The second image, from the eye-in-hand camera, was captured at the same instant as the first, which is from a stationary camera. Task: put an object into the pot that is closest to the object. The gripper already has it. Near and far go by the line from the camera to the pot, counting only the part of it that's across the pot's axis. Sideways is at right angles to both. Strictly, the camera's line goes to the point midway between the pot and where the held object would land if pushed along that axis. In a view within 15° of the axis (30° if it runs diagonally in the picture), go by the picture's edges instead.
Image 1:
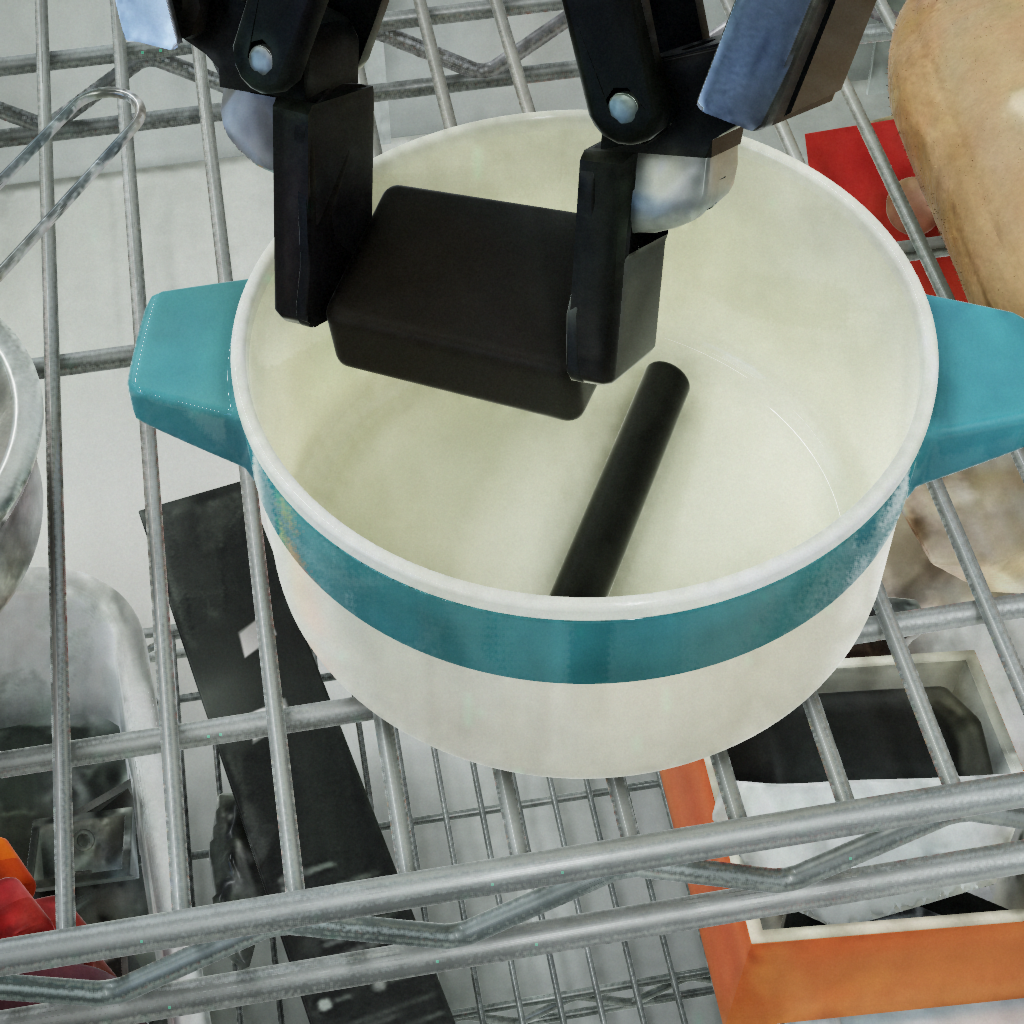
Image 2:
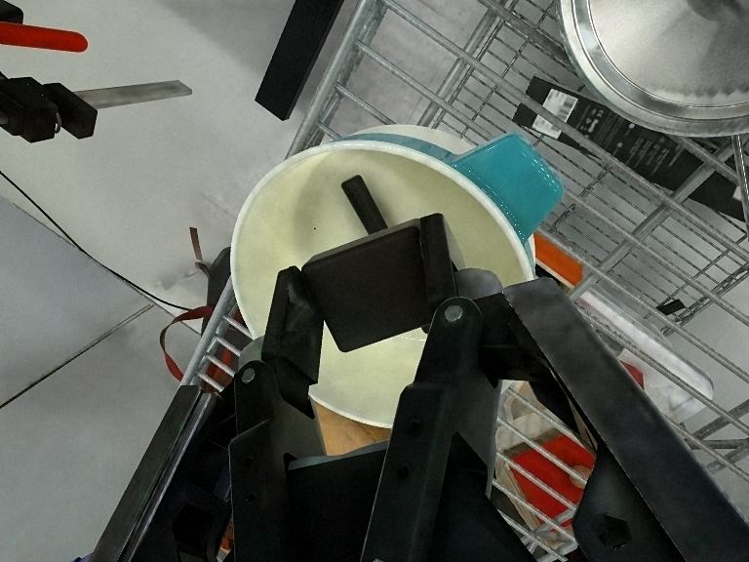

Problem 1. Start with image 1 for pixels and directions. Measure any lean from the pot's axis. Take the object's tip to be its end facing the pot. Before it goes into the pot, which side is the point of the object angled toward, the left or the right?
It's angled toward the right.
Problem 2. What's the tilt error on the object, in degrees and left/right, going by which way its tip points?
5° right
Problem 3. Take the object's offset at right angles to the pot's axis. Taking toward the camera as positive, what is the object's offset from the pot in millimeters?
4.0 mm
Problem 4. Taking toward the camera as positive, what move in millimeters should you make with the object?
-4.0 mm
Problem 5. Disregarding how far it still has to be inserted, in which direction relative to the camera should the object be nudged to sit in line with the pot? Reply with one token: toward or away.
away
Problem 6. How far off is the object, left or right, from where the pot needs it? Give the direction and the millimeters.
17.1 mm left
